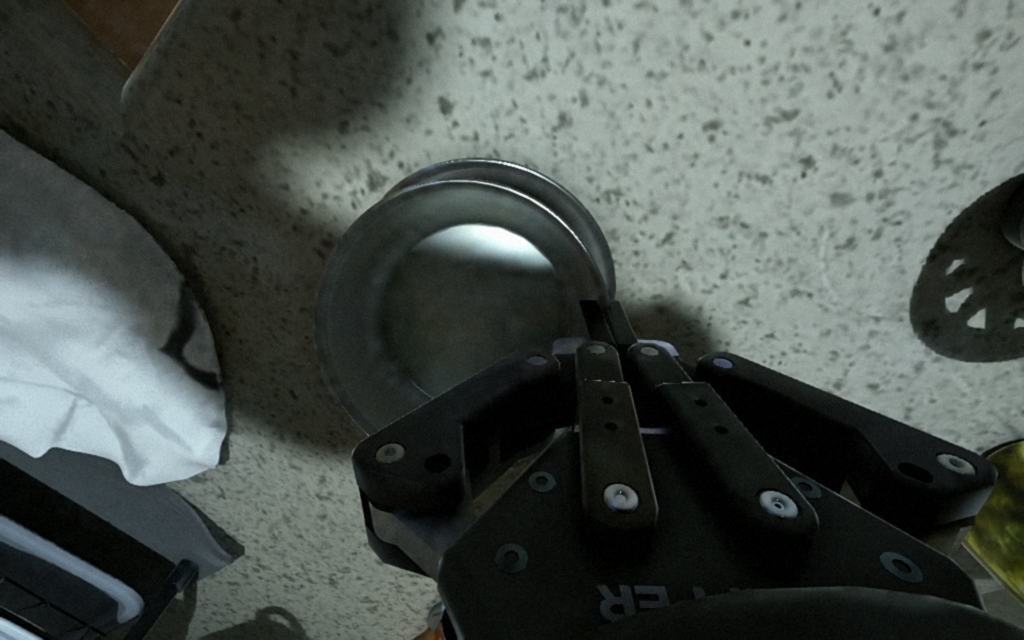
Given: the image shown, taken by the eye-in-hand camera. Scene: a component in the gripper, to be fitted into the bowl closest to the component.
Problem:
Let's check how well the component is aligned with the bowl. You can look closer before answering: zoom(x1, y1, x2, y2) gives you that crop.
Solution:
zoom(300, 50, 730, 480)
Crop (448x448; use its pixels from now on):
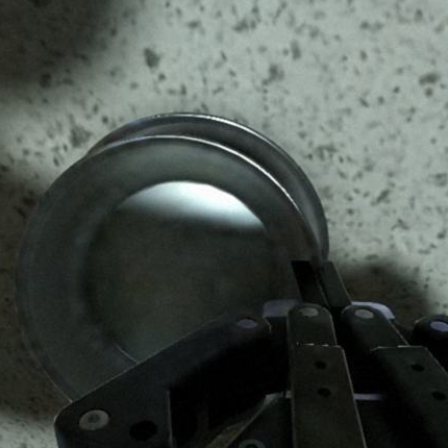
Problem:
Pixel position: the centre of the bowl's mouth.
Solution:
[190, 256]
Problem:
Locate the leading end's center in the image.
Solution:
[183, 279]
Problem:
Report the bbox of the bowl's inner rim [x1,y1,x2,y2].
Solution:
[62, 122, 322, 358]
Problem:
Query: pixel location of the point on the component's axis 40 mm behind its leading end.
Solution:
[167, 294]
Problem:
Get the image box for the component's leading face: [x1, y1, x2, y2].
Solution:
[83, 175, 286, 378]
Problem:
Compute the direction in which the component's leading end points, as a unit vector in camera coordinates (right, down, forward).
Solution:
[0.07, -0.14, 0.99]
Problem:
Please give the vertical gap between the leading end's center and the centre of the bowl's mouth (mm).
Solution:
24 mm
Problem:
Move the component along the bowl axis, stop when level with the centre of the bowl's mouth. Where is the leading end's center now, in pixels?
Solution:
[191, 256]
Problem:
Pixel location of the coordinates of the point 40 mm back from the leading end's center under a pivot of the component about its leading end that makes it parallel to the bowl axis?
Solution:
[166, 332]
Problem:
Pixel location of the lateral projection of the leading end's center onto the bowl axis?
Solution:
[182, 279]
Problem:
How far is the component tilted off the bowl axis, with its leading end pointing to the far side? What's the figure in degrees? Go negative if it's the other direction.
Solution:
20.4
